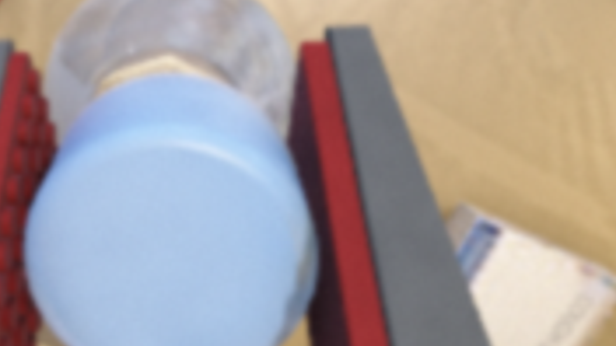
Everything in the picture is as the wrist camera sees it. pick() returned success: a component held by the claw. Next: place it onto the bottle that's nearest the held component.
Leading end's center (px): (173, 186)
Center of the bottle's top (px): (158, 150)
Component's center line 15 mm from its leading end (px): (169, 237)
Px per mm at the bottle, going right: 6.5
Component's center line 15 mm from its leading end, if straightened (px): (170, 221)
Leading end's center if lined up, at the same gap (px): (154, 170)
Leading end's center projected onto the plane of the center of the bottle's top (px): (174, 164)

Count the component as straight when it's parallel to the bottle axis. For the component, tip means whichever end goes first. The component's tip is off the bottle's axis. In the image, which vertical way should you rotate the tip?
Down

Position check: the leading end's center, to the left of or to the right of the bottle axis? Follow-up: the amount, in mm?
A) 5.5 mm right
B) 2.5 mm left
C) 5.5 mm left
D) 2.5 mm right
D

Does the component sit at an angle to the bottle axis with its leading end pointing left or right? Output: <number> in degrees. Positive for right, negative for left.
0

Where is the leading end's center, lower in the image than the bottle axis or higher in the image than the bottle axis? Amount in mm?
Lower, 2.1 mm

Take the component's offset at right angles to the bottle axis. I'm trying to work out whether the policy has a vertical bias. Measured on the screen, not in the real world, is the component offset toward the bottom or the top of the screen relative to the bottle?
Bottom
